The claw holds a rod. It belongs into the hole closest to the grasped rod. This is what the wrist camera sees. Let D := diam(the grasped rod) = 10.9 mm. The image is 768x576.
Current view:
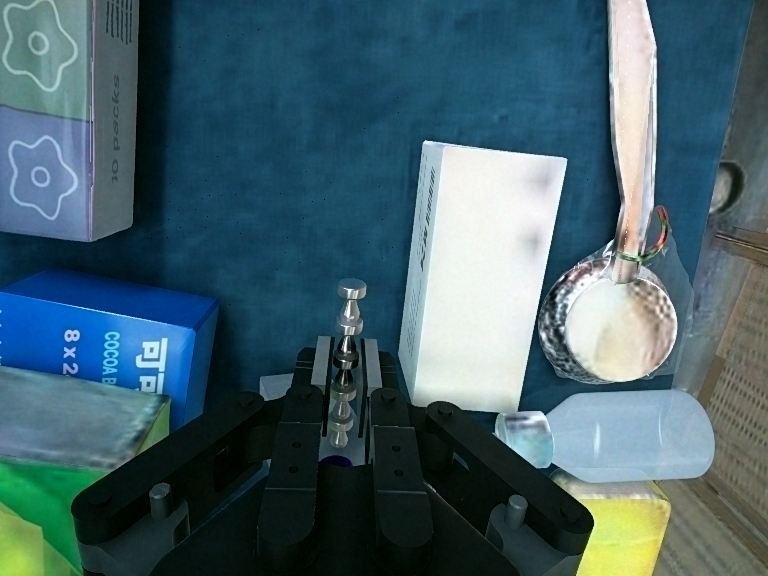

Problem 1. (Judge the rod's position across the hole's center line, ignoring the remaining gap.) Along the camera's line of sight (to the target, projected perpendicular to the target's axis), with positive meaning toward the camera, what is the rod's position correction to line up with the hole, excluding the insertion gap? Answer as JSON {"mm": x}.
{"mm": 3.7}

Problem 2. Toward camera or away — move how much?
3.7 mm toward the camera.

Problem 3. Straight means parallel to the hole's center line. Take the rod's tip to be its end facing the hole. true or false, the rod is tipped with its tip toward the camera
false

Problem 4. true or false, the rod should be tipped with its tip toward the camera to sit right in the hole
true
